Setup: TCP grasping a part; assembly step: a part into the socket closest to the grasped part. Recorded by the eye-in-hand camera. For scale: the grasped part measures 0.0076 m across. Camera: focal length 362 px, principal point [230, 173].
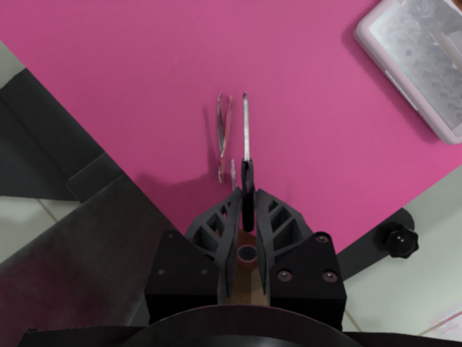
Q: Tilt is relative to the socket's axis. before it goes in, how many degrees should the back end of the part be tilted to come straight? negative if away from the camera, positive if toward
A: +5.2°

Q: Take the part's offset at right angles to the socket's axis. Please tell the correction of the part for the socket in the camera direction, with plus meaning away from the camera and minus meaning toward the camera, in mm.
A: +1.6 mm

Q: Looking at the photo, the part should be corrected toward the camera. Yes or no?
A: No

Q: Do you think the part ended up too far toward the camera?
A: Yes
